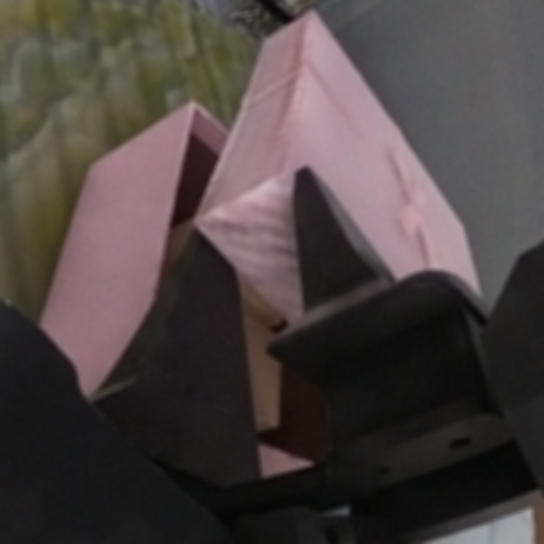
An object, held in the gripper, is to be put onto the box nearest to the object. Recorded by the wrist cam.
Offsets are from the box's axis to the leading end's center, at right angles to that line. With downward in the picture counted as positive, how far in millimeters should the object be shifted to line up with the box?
+11.8 mm

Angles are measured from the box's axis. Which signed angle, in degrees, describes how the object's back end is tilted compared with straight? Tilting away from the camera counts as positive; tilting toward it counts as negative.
+5°

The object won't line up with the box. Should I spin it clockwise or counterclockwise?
Spin it 14° counterclockwise.

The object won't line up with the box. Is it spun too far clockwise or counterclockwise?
It's spun 14° too far clockwise.
